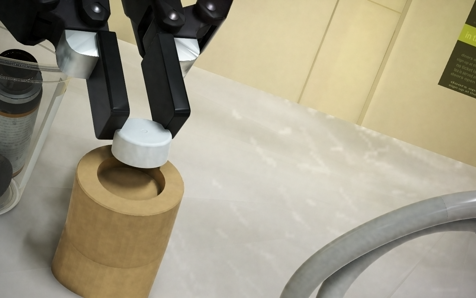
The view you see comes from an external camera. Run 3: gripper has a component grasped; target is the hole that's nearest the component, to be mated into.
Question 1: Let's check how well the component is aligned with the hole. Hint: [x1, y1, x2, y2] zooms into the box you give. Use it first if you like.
[80, 90, 220, 230]
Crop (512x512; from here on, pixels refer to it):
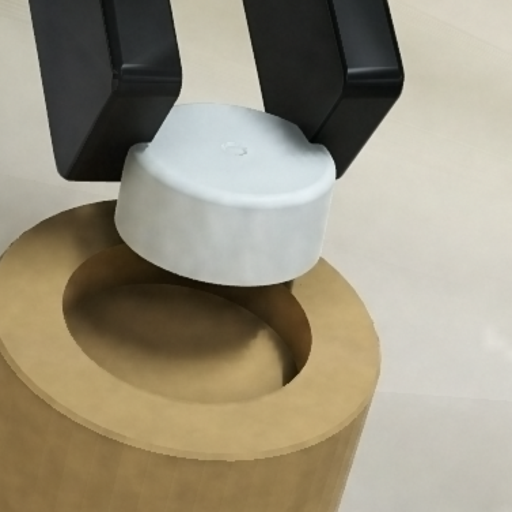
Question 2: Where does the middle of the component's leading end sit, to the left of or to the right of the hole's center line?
right
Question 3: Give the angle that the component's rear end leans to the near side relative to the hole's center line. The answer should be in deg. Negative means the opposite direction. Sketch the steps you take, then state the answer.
If it were straight, the component would be seen about 54° from end-on
It's seen about 61° from end-on
Its rear end leans 61 - 54 = 7° to the far side, so its leading end points to the near side
Final answer: -7
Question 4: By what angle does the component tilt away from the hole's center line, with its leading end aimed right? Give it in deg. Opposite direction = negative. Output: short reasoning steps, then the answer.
Leading end at [218, 232]
10 mm back along its center line: [234, 148]
If it were straight, that would be at [238, 156]
The difference has a component of 5.3 px left
At about 9.78 px/mm, that's 5.3 / 9.78 = 0.5 mm
Its rear end leans asin(0.5 / 10) = 3° that way, so its leading end points right
Final answer: 3
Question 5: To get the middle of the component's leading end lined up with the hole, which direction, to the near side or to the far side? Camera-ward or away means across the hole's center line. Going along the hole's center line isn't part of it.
near side
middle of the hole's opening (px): [188, 319]
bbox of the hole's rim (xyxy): [62, 239, 311, 403]
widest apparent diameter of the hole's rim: 254 px
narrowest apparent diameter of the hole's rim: 157 px
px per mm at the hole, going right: 9.7
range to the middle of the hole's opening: 27.8 cm
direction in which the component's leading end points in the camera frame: [-0.23, 0.87, 0.45]
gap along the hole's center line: 5.4 mm
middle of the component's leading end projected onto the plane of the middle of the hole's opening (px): [208, 272]
